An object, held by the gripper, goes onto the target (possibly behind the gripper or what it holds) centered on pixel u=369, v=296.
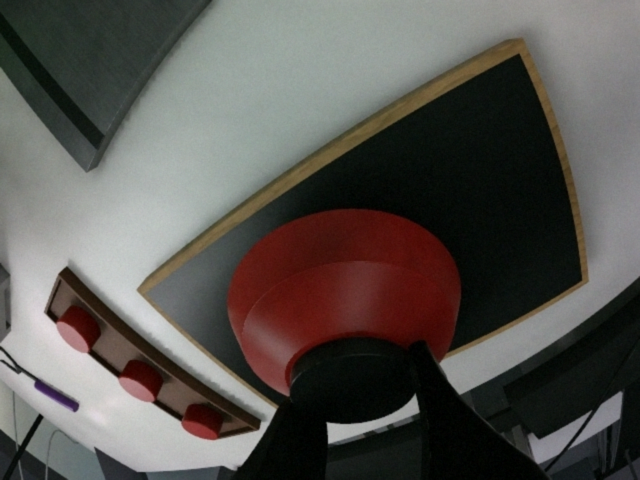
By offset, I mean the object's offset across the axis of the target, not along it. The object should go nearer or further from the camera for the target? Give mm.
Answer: Further, 2 mm.
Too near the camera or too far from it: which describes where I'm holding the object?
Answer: Too near the camera.
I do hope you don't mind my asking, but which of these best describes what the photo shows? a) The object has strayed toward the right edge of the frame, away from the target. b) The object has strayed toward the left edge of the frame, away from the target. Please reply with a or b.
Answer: b
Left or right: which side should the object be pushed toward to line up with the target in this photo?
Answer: right
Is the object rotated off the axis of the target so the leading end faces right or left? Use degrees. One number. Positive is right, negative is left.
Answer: -5
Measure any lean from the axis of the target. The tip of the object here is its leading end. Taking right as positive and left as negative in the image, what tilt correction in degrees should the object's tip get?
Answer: 5°
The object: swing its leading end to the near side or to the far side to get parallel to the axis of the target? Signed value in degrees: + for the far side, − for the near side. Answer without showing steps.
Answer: 0
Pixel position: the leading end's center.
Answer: x=346, y=319
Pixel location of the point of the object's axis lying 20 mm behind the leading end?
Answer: x=350, y=353
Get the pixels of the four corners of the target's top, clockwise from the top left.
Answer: x=134, y=290, x=522, y=35, x=589, y=282, x=281, y=413
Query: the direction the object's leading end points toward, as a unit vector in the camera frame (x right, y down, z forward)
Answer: [-0.01, -0.49, 0.87]
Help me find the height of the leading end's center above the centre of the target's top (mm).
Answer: 17
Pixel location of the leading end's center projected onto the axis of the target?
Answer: x=371, y=320
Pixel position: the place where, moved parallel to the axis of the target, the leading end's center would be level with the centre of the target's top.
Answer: x=347, y=294
